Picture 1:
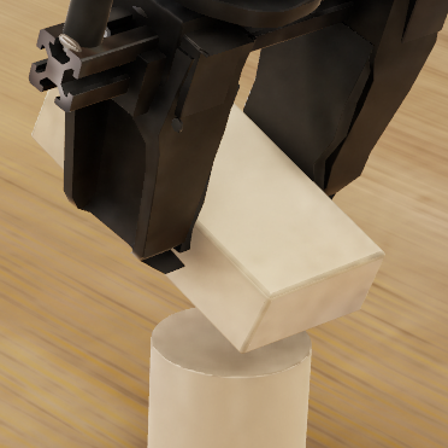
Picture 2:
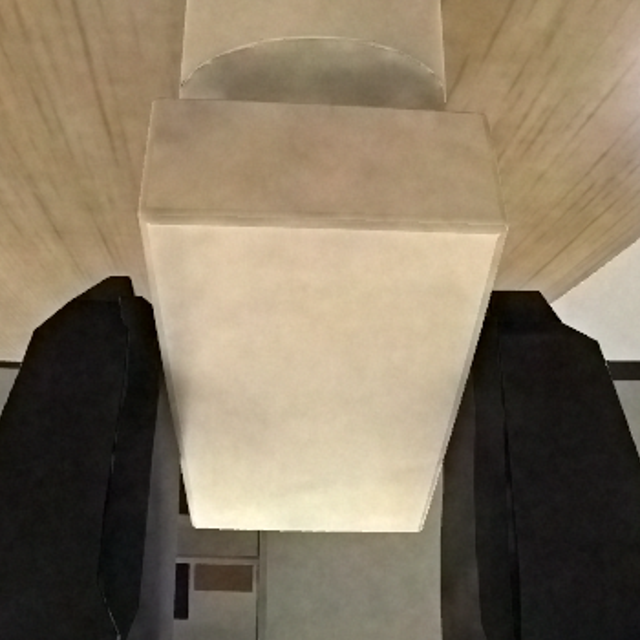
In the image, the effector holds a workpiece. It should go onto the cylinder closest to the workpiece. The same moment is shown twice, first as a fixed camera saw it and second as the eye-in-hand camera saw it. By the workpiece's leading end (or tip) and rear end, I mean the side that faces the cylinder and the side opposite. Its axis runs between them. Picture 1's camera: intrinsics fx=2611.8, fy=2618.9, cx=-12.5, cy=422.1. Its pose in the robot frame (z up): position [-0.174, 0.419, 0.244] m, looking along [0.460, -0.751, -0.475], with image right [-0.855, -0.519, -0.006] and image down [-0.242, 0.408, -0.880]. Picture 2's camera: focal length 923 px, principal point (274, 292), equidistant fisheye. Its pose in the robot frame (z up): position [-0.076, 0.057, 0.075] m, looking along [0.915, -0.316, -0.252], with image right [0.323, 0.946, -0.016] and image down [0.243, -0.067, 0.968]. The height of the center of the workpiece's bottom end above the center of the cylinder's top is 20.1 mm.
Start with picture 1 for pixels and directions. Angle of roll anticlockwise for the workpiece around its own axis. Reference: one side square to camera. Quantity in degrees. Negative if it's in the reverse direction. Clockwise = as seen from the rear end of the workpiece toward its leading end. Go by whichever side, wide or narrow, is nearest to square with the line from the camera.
-33
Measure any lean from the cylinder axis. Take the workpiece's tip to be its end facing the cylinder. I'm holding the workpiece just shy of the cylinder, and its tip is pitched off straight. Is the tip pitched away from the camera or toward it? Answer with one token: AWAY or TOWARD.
AWAY
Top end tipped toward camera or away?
toward
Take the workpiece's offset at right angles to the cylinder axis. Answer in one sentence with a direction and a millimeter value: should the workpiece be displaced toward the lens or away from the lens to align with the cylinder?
It should be displaced 6.6 mm toward the lens.
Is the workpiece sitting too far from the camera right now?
Yes
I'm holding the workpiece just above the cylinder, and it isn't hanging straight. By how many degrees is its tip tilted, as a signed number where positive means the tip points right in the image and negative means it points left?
-17°
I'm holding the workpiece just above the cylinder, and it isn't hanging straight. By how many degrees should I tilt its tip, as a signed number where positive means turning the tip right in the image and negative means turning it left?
17°
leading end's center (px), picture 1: (193, 222)
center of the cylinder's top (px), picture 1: (231, 339)
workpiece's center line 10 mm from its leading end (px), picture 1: (211, 182)
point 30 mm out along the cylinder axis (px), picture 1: (238, 187)
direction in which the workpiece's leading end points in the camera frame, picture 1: [-0.26, 0.67, 0.69]
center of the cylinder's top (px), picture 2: (312, 106)
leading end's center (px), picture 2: (314, 307)
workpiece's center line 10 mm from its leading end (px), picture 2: (313, 382)
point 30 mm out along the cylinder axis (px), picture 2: (311, 380)
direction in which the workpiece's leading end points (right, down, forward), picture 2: [0.03, -0.79, 0.62]
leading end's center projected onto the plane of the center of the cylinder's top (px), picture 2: (315, 144)
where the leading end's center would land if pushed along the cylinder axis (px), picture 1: (190, 322)
